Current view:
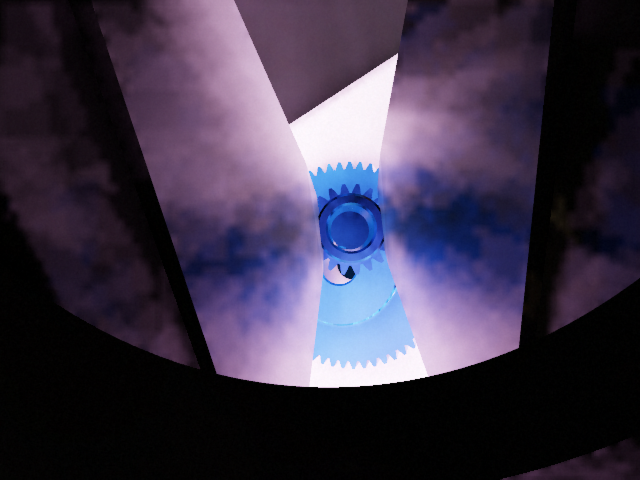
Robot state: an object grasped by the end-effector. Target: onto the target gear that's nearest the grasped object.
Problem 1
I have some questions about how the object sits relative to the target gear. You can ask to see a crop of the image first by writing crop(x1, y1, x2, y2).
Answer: crop(170, 50, 500, 380)
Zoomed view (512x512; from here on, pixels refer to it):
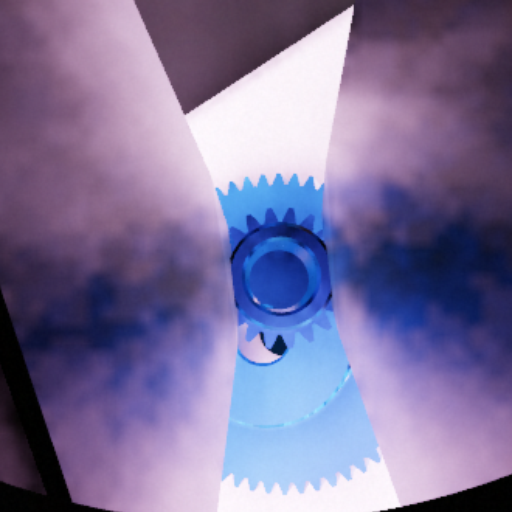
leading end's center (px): [278, 279]
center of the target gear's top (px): [261, 335]
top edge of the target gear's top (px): [261, 242]
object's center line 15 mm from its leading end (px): [280, 277]
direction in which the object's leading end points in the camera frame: [0.05, 0.00, 1.00]
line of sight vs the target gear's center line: 13°
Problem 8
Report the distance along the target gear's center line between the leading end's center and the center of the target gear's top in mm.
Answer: Unclear when looking along the axis: roughly 0 to 8 mm. A side view would settle it.
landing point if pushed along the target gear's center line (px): [284, 281]
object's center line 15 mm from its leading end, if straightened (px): [259, 275]
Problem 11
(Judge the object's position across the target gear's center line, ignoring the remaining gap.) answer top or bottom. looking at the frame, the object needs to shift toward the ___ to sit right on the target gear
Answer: bottom
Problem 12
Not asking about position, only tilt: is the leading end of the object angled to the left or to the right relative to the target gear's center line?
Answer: left
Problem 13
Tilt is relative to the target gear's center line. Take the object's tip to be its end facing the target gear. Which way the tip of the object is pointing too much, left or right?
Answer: It points too much to the left.
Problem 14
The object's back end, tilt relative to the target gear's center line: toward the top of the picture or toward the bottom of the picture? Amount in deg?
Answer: 1° down
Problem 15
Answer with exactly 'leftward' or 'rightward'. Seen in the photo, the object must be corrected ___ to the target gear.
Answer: leftward
